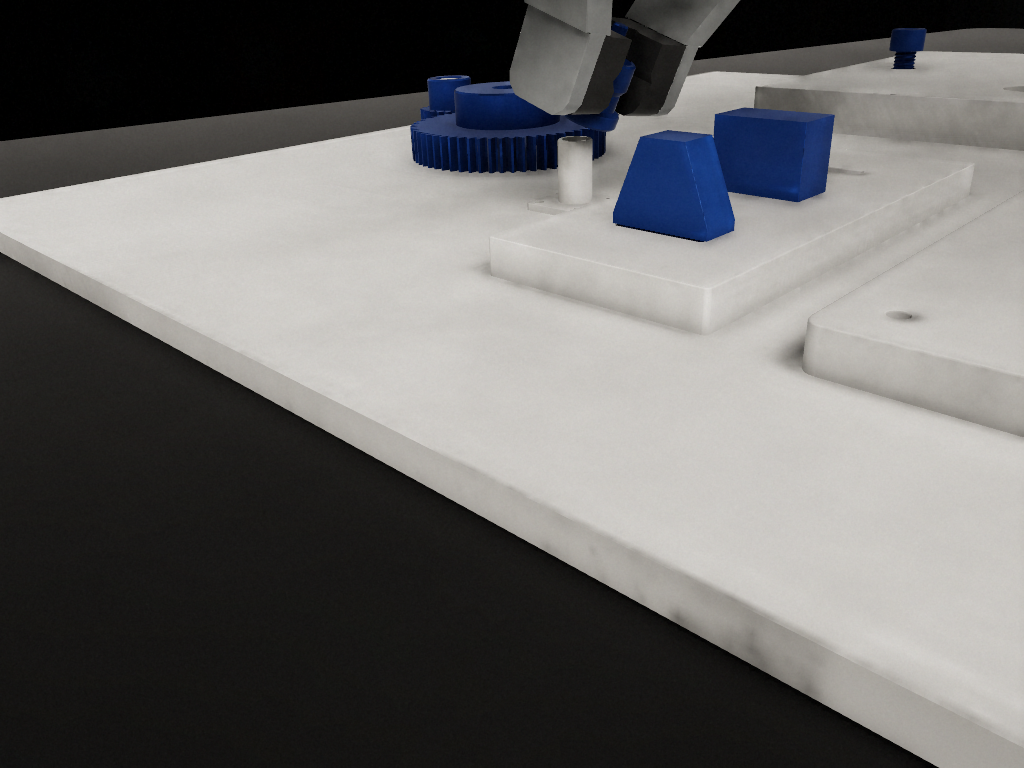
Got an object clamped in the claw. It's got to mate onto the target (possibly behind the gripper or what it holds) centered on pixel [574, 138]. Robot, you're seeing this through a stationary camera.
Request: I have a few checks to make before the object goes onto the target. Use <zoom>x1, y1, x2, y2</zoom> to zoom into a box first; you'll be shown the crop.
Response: <zoom>470, 10, 680, 220</zoom>
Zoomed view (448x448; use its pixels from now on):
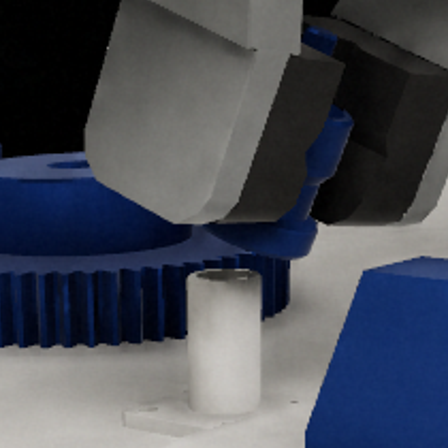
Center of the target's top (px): [223, 274]
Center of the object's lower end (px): [249, 234]
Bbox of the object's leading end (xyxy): [189, 207, 308, 261]
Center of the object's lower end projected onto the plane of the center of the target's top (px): [249, 280]
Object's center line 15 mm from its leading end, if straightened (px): [249, 85]
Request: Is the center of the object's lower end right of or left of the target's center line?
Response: Right
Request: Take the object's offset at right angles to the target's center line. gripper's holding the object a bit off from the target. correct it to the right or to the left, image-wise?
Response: to the left
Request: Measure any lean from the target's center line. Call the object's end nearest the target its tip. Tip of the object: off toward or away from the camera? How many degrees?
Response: Away, 7°
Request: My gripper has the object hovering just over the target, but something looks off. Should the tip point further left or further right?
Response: Further right.
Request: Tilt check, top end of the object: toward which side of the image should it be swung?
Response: Left
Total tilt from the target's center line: 21 degrees
